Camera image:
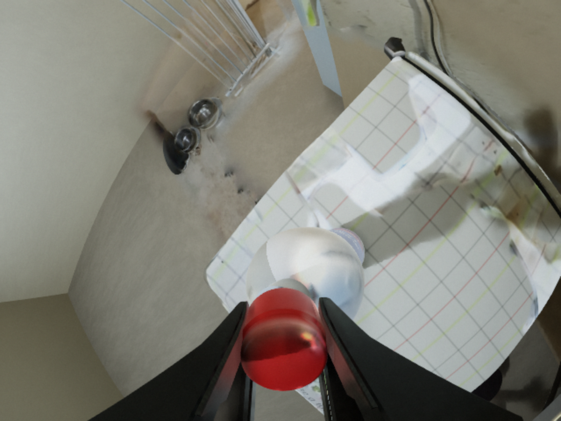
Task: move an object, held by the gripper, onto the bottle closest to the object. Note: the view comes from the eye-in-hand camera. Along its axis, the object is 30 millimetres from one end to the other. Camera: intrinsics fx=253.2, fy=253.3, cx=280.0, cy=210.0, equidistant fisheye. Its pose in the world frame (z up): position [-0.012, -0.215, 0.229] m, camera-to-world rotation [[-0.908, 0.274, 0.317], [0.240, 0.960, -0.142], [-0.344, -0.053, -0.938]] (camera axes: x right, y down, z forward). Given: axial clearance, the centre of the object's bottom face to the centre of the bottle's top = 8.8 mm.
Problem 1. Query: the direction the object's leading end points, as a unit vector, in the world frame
[0.32, -0.16, -0.94]

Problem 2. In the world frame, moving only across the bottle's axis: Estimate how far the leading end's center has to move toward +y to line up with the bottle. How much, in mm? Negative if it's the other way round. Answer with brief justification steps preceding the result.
Move to the right ≈ -5.8 mm, along [-0.97, 0.26, 0.00]
Move toward the bottom of the picture ≈ -0.3 mm, along [0.26, 0.97, 0.00]
y: -5.8 × 0.26 + -0.3 × 0.97 = -1.8 mm
=> -1.8

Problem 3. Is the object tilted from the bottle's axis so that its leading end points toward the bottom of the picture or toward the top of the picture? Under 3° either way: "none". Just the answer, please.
up

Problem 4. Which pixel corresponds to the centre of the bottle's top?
x=277, y=310

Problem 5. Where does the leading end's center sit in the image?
x=283, y=319

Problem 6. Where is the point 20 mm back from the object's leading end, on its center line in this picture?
x=283, y=345

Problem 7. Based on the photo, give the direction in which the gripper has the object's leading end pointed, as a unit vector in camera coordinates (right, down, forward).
[0.00, -0.02, 1.00]

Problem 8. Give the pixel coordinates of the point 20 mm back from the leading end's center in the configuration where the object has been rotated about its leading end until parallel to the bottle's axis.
x=262, y=340

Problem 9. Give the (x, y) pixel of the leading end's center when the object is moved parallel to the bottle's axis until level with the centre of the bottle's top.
x=290, y=312
